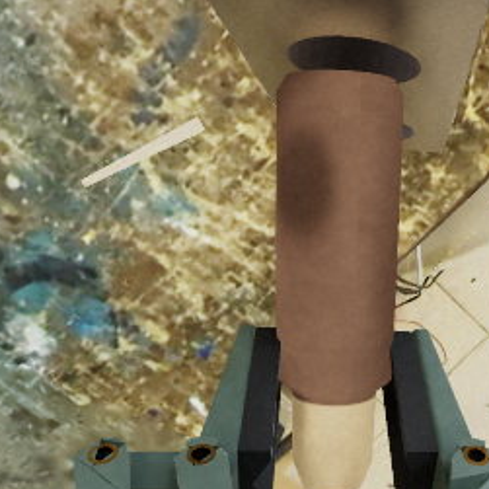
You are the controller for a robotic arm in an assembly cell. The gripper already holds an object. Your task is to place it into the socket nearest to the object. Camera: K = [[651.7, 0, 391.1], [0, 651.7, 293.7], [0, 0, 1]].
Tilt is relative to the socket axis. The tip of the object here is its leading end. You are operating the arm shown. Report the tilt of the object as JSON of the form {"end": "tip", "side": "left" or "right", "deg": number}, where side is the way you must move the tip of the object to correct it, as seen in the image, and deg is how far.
{"end": "tip", "side": "right", "deg": 4}

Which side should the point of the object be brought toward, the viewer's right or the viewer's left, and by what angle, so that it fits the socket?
The viewer's right, 4°

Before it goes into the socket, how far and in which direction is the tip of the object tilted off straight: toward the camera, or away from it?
9° toward the camera

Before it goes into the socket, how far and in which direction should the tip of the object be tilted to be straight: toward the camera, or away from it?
9° away from the camera
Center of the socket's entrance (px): (354, 63)
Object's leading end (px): (341, 78)
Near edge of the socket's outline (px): (357, 37)
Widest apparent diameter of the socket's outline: 136 px
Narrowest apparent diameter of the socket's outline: 47 px
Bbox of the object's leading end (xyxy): [282, 68, 398, 87]
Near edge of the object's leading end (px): (342, 69)
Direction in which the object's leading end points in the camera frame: [0.03, -0.99, -0.17]
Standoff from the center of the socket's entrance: 4.8 mm
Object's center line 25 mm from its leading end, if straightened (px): (332, 169)
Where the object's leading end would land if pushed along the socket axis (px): (342, 61)
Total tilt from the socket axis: 10°
